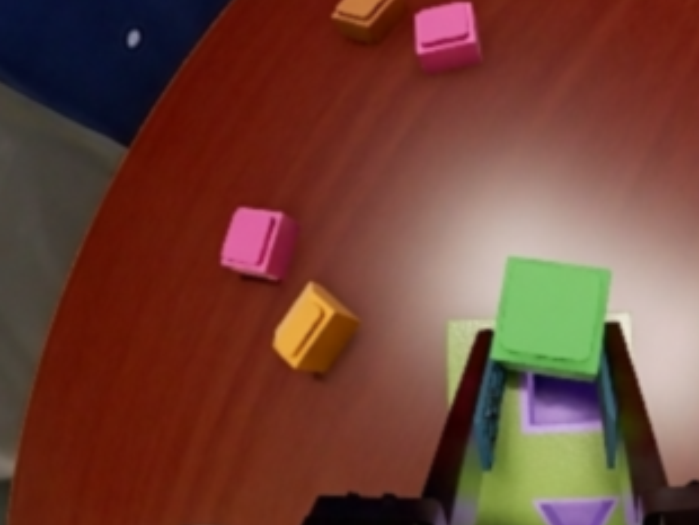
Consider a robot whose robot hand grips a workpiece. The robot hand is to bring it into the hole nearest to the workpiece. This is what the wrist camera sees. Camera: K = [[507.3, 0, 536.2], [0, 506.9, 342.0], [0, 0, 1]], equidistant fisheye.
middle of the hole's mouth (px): (571, 379)
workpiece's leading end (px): (556, 333)
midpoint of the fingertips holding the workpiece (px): (550, 350)
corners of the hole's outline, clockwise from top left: (525, 338), (613, 333), (617, 421), (529, 425)
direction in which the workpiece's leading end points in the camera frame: [0.08, 0.13, 0.99]
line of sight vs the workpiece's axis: 8.9°
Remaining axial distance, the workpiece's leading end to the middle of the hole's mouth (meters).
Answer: Can't tell exactly when looking along the axis: about 0.0000 to 0.0120 m. A side view would help.
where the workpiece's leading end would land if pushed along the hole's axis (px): (556, 333)
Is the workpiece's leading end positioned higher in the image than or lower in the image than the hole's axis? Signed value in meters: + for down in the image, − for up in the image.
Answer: -0.0170
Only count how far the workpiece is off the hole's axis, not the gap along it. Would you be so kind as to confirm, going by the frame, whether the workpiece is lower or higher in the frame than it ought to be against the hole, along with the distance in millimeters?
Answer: Higher, 17.0 mm
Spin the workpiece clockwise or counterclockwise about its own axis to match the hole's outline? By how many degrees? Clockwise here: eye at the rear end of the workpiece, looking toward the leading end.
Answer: 11.1° counterclockwise
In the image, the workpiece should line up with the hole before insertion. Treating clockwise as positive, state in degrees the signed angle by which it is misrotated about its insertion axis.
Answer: +11.1°
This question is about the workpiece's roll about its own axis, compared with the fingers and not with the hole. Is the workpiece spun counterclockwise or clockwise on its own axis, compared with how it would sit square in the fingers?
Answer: clockwise
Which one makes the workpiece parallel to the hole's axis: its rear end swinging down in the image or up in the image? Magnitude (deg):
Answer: 0.9° down
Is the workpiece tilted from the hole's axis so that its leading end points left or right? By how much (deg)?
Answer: 0.0°
